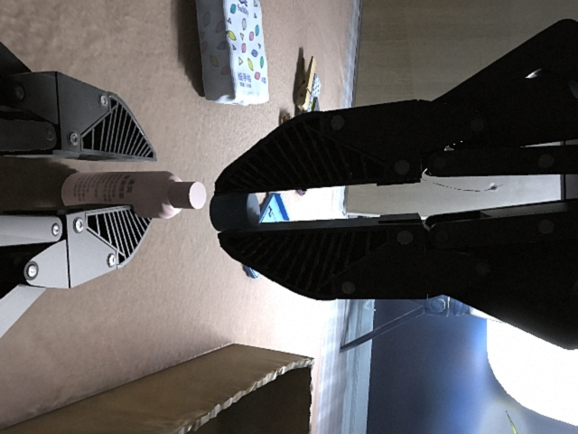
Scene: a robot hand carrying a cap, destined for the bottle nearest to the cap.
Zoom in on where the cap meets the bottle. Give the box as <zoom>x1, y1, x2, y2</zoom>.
<zoom>120, 110, 260, 250</zoom>
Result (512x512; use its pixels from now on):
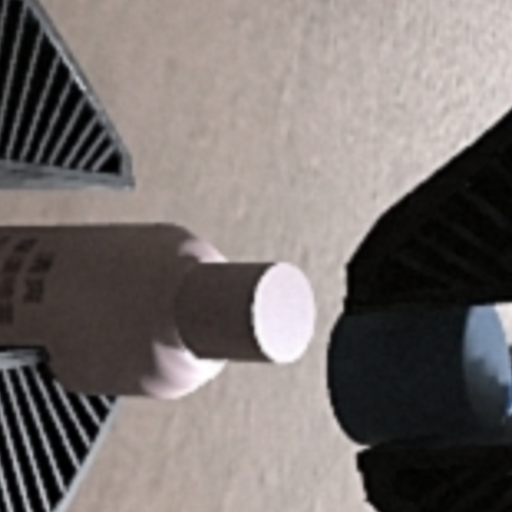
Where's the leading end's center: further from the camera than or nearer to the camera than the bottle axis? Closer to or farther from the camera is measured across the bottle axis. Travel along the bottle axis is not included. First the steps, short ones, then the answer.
Leading end at (356, 375), bottle at (285, 313)
Gap along the axis ≈ 14.4 mm
Pushed straight on, it lands at (248, 371)
Its miss has a component of 36.0 px nearer to the camera
Scale that way ≈ 5.67 px/mm
Offset = 36.0 / 5.67 = 6.3 mm
Answer: Nearer
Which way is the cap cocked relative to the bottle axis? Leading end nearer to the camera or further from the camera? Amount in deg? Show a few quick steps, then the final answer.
If it were straight, the cap would be seen about 55° from end-on
It's seen about 63° from end-on
Its tail end leans 63 - 55 = 8° further from the camera, so its leading end points nearer to the camera
Answer: Nearer, 8°
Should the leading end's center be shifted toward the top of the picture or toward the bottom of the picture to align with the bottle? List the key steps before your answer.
Leading end at (356, 375), bottle at (285, 313)
Gap along the axis ≈ 14.4 mm
Pushed straight on, it lands at (248, 371)
Its miss has a component of 59.5 px toward the bottom of the picture
Scale that way ≈ 8.94 px/mm
Offset = 59.5 / 8.94 = 6.7 mm
Answer: Up
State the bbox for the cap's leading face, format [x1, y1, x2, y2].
[322, 304, 387, 446]
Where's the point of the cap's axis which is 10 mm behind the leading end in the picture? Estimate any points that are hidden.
(443, 369)
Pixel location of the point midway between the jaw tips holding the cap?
(401, 372)
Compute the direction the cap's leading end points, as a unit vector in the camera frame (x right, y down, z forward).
[-0.96, 0.05, 0.28]
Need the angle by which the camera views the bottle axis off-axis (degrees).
52°
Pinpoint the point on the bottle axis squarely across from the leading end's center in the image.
(391, 314)
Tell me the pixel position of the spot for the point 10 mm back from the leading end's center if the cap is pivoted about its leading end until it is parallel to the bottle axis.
(437, 378)
